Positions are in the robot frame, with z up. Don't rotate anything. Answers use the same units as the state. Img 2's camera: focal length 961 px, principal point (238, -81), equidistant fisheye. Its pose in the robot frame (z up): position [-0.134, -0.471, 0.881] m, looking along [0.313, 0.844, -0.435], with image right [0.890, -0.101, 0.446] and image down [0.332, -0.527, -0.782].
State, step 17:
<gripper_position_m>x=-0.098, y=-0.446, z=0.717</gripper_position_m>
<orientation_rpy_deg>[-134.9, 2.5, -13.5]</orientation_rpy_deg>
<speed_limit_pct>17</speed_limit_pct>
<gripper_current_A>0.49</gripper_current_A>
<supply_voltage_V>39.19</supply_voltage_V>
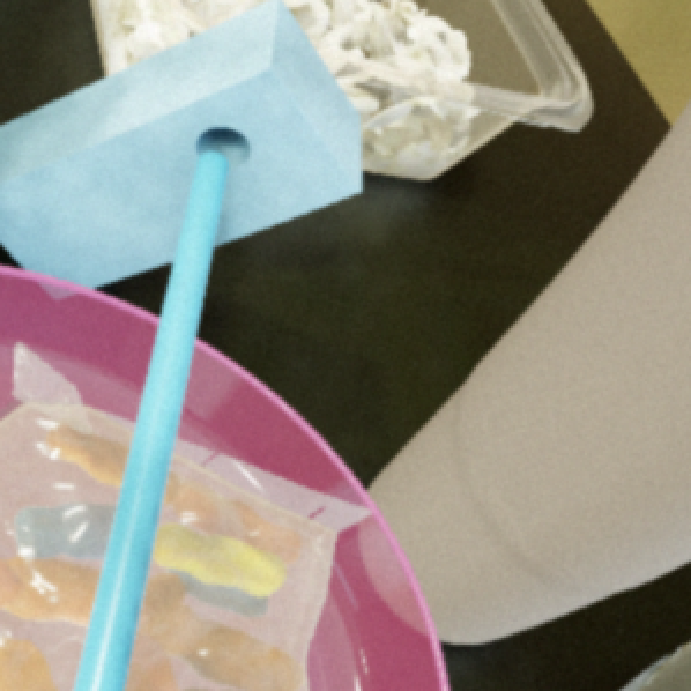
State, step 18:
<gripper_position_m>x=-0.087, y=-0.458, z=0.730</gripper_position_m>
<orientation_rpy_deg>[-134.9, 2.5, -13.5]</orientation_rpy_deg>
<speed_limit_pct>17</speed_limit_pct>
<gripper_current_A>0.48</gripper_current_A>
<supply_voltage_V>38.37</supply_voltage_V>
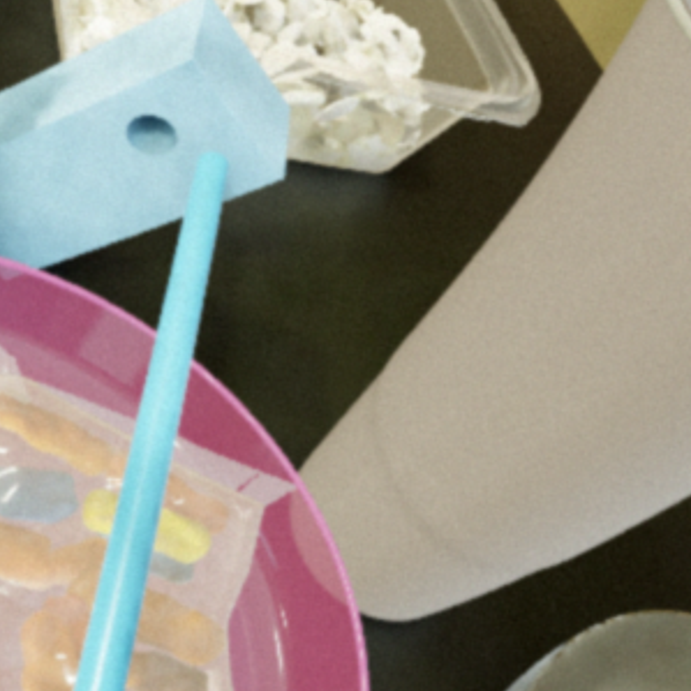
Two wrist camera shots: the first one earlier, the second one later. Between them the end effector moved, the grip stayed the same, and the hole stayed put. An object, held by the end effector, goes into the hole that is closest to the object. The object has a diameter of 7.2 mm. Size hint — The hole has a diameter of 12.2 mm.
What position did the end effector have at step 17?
x=-0.098, y=-0.446, z=0.717
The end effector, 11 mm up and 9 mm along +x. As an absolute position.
x=-0.078, y=-0.458, z=0.741
